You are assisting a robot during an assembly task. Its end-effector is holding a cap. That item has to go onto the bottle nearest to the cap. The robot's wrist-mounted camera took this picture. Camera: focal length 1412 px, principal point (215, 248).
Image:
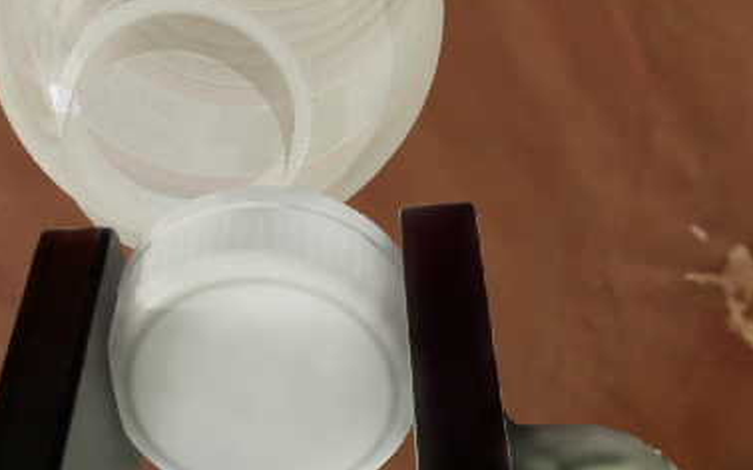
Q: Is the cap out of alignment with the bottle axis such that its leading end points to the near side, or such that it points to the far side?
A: Near side

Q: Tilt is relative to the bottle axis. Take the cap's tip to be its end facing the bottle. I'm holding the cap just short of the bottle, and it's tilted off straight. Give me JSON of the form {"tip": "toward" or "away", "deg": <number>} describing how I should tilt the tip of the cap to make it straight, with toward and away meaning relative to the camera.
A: {"tip": "away", "deg": 4.1}

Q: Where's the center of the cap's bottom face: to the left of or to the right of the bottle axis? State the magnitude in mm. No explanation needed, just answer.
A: Right, 13 mm

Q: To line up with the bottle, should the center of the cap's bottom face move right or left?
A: Left

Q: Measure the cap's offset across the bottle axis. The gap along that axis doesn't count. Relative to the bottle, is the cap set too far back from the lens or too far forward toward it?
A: Too far back from the lens, 3 mm.

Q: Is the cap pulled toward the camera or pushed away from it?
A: pushed
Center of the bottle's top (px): (171, 157)
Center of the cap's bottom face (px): (268, 316)
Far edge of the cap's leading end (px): (241, 432)
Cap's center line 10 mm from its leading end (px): (261, 380)
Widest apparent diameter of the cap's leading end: 305 px
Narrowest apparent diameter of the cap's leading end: 250 px
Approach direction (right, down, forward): [0.09, -0.47, 0.88]
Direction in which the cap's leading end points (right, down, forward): [0.09, -0.53, 0.84]
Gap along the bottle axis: 24 mm
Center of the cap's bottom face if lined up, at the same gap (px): (141, 261)
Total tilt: 4.1°
